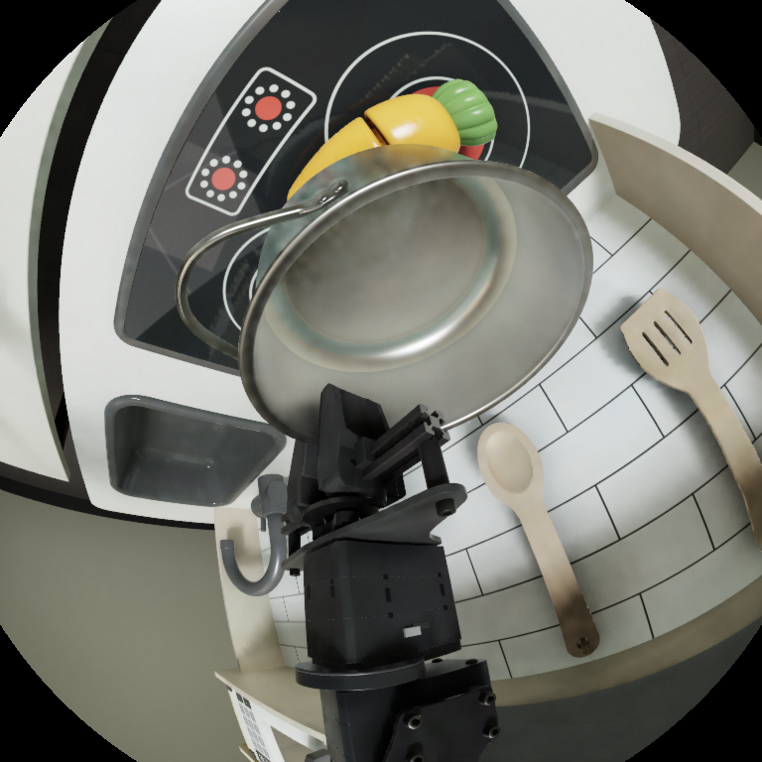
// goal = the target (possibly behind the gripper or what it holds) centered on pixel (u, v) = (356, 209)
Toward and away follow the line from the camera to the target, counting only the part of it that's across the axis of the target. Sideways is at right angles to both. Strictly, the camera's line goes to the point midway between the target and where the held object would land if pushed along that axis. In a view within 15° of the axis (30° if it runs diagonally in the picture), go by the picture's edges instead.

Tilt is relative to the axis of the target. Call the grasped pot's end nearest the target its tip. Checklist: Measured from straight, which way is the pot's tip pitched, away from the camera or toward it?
The tip is pitched 2° toward the camera.
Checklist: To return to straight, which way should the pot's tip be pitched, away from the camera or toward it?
The tip should be pitched 2° away from the camera.
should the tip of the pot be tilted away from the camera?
yes
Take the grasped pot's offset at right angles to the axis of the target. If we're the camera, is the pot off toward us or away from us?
away from us
